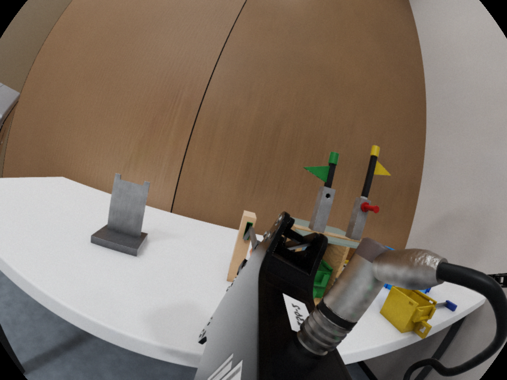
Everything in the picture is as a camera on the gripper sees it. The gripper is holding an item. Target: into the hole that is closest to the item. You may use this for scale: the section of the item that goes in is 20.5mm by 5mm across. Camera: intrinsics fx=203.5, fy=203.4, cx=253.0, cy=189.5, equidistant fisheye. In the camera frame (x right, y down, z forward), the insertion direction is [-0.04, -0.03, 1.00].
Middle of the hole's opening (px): (247, 231)
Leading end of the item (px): (248, 233)
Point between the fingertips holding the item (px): (256, 256)
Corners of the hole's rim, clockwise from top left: (247, 222), (252, 223), (248, 239), (243, 238)
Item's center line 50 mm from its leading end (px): (249, 243)
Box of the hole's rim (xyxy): [243, 222, 252, 239]
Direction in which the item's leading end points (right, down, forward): [-0.06, -0.03, 1.00]
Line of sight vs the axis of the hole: 13 degrees

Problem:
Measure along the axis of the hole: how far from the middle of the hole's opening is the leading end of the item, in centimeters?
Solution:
Hard to tell from nearly end-on: roughly 0.00 to 0.80 cm. A look from the side would help.
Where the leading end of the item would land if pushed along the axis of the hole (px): (248, 232)

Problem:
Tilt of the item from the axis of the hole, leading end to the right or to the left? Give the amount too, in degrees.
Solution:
Left, 1 degree

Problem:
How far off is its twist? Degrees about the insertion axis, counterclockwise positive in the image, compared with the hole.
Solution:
-18

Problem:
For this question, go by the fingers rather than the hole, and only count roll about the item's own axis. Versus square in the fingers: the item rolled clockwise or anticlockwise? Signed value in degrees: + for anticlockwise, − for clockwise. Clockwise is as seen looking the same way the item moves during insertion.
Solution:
0
